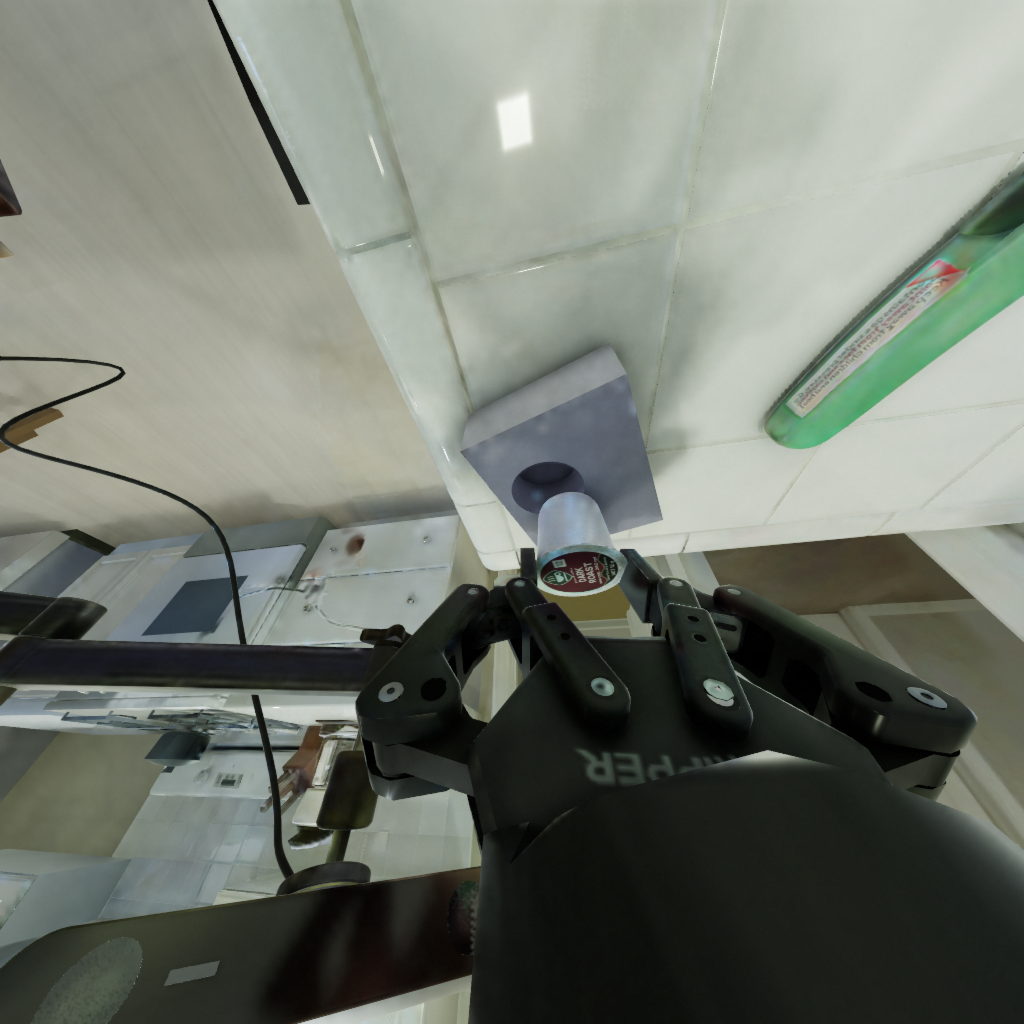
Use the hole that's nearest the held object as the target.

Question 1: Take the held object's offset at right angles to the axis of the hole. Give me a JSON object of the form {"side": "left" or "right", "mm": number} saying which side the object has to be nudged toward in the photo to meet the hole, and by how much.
{"side": "left", "mm": 10.7}

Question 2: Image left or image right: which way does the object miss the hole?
Image right

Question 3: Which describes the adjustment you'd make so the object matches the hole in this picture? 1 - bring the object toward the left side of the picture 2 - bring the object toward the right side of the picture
1

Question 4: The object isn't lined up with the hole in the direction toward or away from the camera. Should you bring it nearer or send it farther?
Nearer

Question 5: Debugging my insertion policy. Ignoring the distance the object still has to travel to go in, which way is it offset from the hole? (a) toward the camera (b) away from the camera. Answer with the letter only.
b

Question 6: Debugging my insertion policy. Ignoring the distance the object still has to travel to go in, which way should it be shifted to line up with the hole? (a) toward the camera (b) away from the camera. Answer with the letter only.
a
